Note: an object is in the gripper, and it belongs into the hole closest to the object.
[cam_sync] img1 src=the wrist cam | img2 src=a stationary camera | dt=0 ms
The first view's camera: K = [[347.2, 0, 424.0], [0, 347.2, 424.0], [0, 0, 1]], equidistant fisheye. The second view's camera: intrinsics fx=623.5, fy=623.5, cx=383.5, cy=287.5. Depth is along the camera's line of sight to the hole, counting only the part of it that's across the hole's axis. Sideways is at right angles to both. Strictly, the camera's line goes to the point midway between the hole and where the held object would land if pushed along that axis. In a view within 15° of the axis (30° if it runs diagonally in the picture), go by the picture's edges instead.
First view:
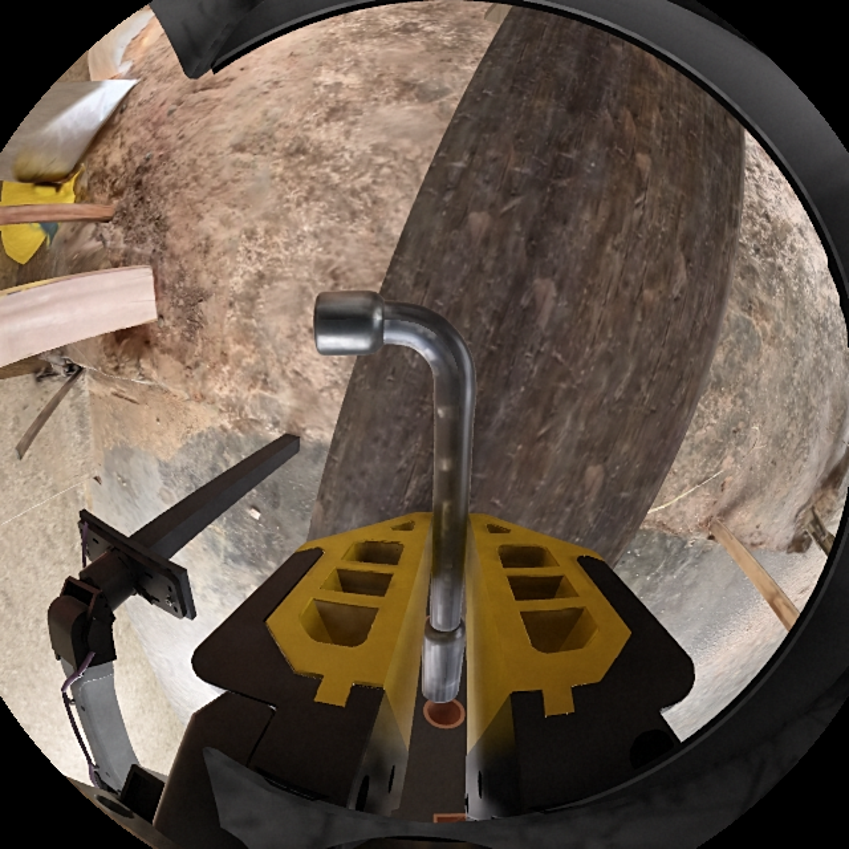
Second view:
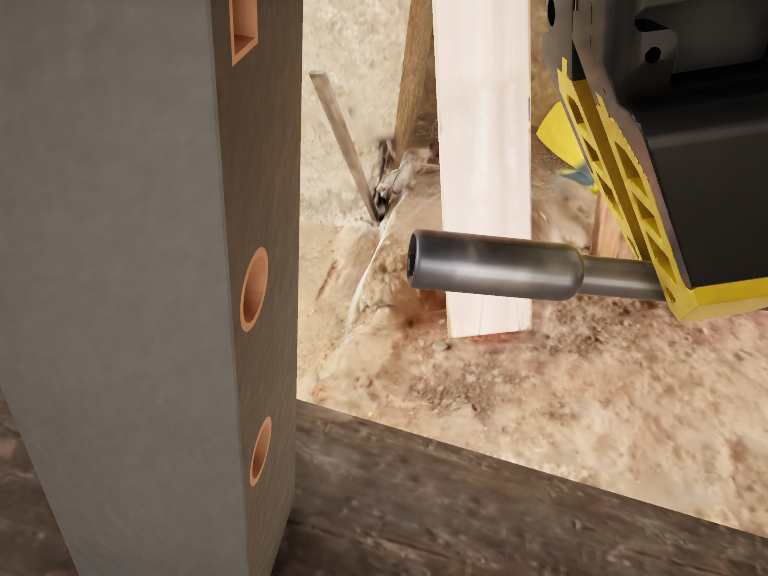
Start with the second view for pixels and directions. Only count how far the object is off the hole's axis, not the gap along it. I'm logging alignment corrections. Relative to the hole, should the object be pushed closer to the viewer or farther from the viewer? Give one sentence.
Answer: It should be pushed closer to the viewer.
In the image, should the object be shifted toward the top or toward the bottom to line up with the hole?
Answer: Toward the bottom
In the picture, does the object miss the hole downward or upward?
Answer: It misses upward in the picture.
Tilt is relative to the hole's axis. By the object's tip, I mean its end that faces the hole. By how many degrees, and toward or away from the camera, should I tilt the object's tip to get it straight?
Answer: 11 degrees, away from the camera.
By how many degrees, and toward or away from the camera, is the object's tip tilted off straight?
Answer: 11 degrees, toward the camera.
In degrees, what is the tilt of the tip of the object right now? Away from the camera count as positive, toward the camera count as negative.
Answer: -11°
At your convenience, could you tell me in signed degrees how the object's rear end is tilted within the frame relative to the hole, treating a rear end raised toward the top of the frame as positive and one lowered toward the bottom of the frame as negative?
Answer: +6°
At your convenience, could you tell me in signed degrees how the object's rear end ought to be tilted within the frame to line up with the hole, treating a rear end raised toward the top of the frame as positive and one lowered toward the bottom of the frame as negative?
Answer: -6°
